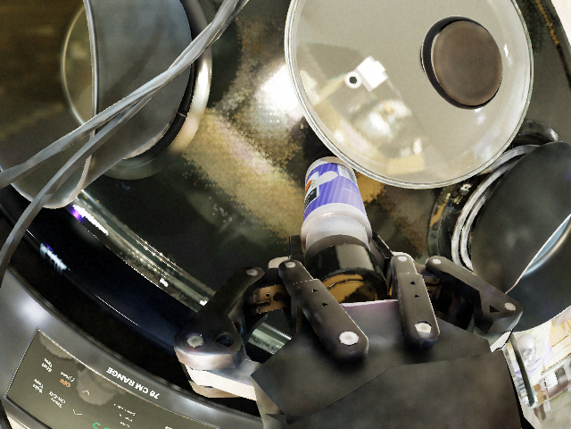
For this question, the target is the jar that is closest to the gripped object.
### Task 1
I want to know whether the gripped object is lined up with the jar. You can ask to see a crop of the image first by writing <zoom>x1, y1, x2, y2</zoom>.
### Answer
<zoom>280, 210, 400, 330</zoom>
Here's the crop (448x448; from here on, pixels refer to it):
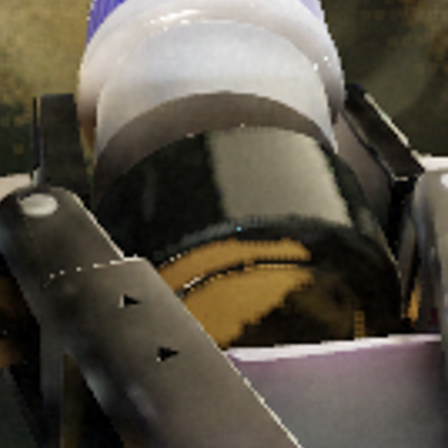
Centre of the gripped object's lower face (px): [228, 244]
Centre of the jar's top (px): [217, 191]
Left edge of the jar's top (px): [91, 200]
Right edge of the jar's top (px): [342, 179]
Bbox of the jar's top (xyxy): [92, 93, 340, 273]
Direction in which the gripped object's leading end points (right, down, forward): [0.00, -0.47, 0.88]
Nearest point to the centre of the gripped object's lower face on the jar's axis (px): [218, 215]
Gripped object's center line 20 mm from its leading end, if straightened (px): [234, 350]
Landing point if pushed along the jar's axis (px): [226, 219]
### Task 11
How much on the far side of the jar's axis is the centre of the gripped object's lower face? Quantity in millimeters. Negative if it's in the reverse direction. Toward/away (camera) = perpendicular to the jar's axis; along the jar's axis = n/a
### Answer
6.4
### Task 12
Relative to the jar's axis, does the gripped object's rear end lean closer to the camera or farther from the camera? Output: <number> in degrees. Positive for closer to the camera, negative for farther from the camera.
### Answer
5
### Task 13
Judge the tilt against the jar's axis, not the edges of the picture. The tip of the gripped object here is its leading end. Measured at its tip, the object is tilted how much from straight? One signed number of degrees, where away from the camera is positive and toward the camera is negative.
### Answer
+5°
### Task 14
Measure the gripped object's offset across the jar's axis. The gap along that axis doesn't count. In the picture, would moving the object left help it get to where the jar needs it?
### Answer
Yes
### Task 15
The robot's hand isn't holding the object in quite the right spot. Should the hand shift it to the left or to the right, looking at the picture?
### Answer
It should shift it to the left.
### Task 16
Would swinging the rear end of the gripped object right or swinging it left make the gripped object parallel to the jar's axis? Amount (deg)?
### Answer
Left, 7°
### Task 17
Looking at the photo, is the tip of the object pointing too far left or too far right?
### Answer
It's pointing too far left.
